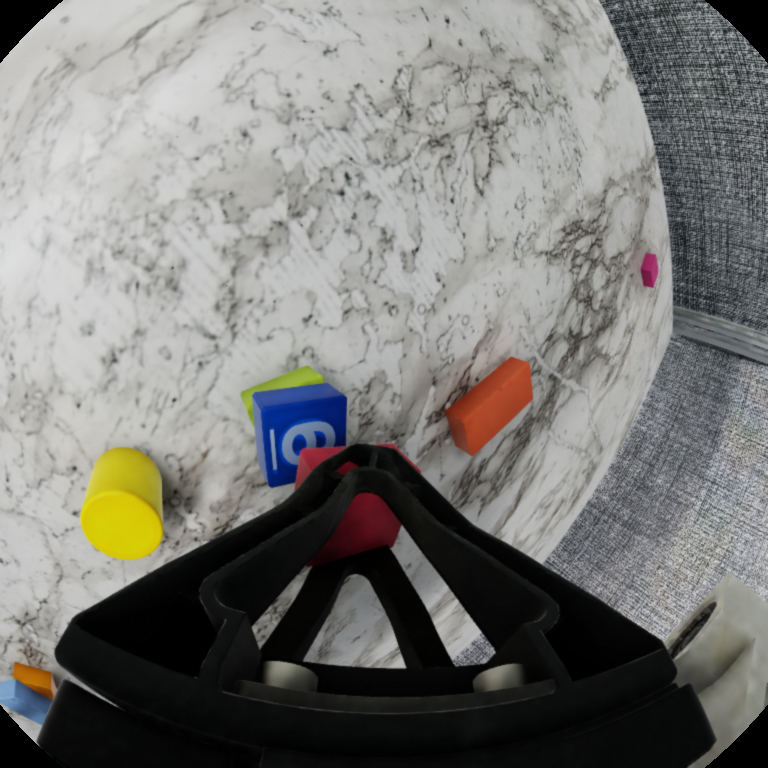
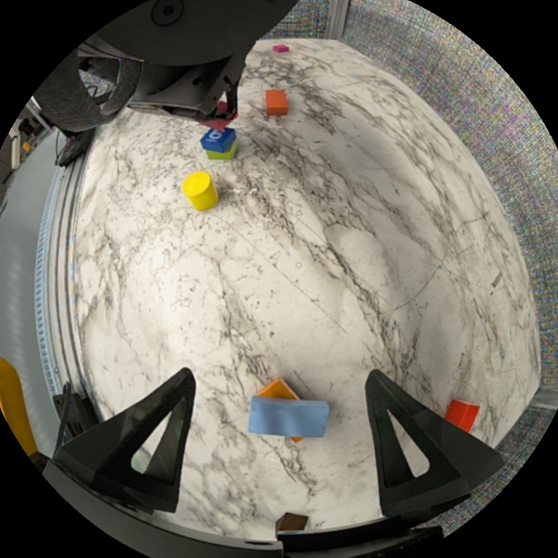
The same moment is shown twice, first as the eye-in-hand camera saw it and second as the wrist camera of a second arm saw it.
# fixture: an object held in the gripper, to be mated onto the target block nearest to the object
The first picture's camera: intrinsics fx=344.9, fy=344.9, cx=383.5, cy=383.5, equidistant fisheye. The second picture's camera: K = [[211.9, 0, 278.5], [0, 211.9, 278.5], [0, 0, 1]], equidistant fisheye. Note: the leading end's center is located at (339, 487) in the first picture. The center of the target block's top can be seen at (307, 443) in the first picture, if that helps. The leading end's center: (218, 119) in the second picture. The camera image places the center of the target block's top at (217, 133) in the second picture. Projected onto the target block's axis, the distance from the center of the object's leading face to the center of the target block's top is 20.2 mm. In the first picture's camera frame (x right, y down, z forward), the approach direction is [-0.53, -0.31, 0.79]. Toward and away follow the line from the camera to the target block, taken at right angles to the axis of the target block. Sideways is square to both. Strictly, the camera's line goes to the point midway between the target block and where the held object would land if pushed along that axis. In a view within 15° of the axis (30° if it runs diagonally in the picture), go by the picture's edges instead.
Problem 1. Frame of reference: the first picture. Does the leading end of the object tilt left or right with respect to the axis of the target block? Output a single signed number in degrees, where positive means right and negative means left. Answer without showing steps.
4

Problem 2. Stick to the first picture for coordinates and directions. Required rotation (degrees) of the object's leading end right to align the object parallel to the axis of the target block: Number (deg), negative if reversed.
-4

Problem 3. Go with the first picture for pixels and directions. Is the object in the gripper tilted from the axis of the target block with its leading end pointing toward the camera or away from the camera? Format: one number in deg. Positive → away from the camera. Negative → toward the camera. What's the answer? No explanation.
-4

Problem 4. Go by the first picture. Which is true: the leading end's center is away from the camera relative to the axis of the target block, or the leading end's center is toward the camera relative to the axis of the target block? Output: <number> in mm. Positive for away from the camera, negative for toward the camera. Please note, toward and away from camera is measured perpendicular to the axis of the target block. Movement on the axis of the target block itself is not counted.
5.7

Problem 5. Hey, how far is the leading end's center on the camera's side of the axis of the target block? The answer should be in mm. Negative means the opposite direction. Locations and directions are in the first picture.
-5.7

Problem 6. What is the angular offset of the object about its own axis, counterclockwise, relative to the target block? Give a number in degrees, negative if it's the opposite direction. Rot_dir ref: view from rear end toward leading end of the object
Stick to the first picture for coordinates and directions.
-9
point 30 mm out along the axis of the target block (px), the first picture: (348, 493)
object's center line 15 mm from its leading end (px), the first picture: (363, 521)
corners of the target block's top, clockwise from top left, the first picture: (260, 408), (348, 395), (346, 471), (268, 490)
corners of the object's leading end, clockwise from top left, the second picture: (198, 123), (217, 109), (238, 116), (219, 131)
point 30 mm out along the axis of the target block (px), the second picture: (211, 113)
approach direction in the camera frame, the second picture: [-0.01, 0.21, 0.98]
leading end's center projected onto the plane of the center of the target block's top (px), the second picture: (222, 133)
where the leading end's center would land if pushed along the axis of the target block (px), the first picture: (314, 455)

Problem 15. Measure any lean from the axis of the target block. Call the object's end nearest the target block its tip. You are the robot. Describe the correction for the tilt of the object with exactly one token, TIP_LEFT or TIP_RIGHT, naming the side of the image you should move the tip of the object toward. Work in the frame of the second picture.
TIP_RIGHT

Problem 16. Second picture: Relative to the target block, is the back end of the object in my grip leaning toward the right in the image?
Yes

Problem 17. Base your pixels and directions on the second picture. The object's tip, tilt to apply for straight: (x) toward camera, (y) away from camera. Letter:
x
